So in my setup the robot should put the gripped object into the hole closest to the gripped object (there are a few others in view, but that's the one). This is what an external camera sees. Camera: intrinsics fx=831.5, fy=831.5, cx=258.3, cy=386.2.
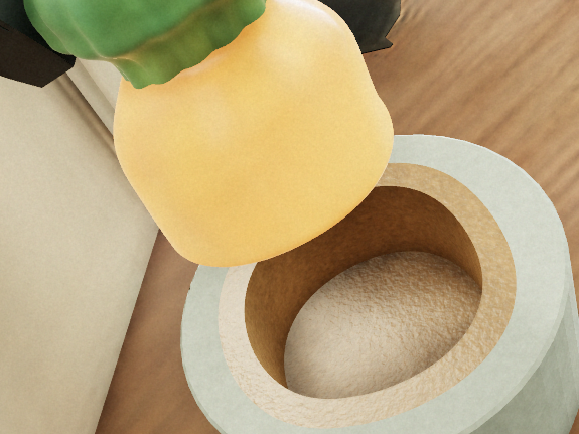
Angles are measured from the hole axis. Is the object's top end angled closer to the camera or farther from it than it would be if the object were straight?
It's angled farther from the camera.

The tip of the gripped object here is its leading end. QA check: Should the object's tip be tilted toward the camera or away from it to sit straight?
The tip should be tilted 9.2° away from the camera.

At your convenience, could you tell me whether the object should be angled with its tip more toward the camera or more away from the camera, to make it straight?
Away

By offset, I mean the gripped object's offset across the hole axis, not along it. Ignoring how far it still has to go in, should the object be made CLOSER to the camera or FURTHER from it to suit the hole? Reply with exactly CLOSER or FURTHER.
CLOSER

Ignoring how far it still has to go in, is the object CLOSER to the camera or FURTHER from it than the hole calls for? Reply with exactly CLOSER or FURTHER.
FURTHER

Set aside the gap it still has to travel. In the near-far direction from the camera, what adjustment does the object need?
Move it nearer the camera.

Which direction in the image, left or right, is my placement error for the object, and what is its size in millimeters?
Left, 2 mm

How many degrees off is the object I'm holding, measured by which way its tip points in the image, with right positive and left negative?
1.7°

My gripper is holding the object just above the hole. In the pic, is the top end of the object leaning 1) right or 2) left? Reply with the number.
2
